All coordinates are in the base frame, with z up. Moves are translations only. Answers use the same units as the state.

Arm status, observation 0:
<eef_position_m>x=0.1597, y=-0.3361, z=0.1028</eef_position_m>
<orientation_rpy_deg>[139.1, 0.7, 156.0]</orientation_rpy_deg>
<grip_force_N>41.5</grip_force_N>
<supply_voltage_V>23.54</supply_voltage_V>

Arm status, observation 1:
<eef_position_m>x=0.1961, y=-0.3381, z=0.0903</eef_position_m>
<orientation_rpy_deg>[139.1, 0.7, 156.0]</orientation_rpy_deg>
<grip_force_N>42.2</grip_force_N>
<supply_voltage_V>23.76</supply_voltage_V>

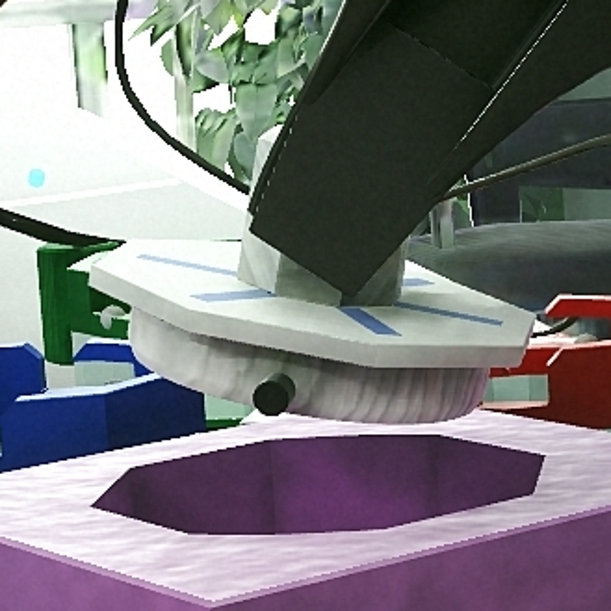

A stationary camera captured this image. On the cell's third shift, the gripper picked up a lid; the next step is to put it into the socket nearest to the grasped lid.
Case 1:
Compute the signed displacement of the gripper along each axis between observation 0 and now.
x=0.0364, y=-0.0020, z=-0.0125
